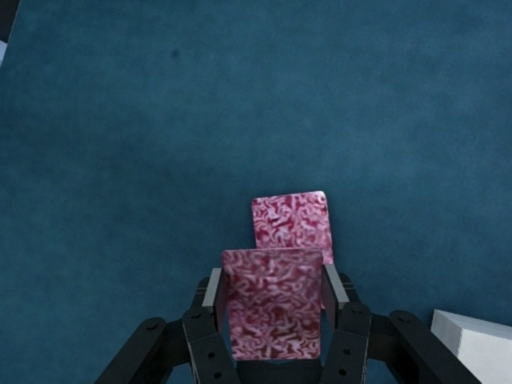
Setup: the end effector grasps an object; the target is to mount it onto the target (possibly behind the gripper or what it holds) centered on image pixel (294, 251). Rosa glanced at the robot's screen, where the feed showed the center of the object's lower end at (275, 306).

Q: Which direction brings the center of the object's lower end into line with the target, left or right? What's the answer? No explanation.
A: right
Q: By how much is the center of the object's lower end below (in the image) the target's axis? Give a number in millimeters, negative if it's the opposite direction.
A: 29
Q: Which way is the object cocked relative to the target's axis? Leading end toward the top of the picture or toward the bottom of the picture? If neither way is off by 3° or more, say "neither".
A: up
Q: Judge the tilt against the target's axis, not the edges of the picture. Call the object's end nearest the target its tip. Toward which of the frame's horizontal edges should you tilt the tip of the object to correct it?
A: Toward the bottom edge
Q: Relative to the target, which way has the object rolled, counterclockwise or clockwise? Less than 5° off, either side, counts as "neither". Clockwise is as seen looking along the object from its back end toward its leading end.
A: neither
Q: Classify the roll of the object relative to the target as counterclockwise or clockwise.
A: clockwise
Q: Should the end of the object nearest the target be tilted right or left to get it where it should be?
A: right
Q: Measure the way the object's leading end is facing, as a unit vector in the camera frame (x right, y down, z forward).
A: [0.01, -0.39, 0.92]
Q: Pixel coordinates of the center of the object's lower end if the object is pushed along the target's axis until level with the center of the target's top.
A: (278, 289)
